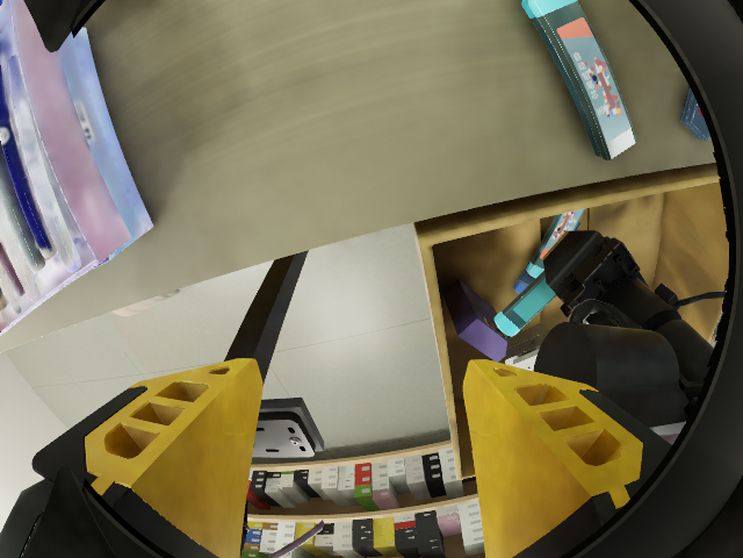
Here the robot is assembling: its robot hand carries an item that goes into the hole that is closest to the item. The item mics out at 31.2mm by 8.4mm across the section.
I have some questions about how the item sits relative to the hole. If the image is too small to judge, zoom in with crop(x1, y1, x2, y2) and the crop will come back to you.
crop(460, 270, 580, 390)
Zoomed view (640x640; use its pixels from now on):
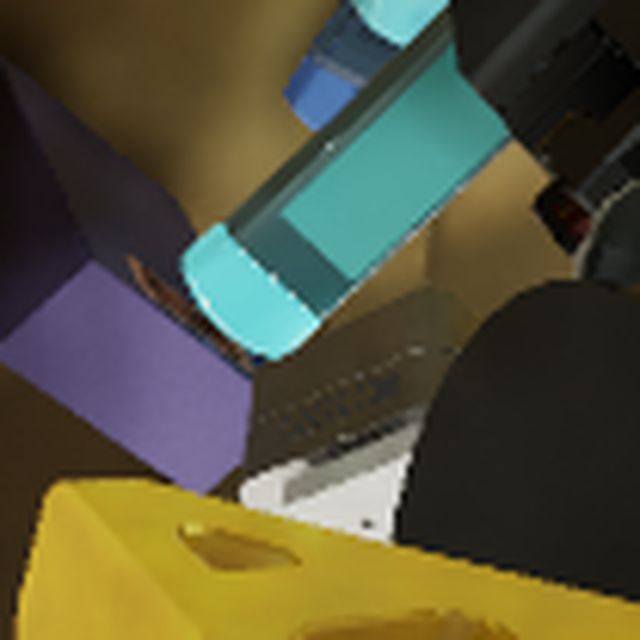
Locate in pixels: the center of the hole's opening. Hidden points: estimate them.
[193, 317]
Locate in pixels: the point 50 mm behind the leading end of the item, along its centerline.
[404, 147]
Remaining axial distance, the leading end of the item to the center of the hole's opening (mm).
2.7 mm
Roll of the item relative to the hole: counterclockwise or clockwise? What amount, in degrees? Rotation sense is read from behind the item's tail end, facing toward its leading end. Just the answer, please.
Clockwise, 7°
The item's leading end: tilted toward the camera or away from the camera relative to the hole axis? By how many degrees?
0°
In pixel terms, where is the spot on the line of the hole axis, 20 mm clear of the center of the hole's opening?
[268, 249]
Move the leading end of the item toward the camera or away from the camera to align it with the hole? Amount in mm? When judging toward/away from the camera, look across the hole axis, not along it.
Can't tell exactly from this view: probably between 14.0 mm toward and 9.0 mm away. A closer look or another angle would help.
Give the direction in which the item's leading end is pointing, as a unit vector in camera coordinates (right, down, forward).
[-0.62, 0.69, 0.37]
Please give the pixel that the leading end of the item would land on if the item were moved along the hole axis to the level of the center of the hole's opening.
[207, 331]
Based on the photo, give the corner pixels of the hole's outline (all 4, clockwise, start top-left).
[137, 263], [232, 339], [247, 368], [151, 293]
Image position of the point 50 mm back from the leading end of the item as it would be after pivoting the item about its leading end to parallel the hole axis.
[405, 148]
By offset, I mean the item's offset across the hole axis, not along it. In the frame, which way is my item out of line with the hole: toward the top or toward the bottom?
bottom
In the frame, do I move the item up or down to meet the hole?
up
